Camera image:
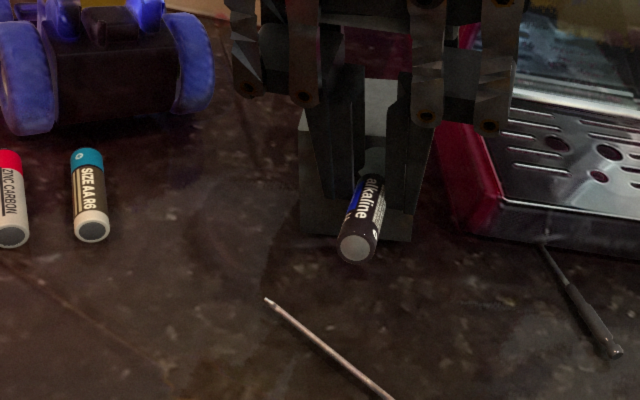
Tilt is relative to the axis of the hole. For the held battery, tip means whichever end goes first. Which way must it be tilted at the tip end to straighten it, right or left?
left
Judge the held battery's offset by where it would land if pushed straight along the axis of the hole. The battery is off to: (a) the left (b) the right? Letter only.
a
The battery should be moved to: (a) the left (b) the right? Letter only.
b
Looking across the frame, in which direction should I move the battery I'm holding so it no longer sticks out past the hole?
To the right.
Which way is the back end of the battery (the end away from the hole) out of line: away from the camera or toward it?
Toward it
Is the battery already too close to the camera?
No
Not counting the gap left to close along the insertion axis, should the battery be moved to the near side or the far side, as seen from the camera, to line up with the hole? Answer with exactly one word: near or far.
near
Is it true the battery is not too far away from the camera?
No
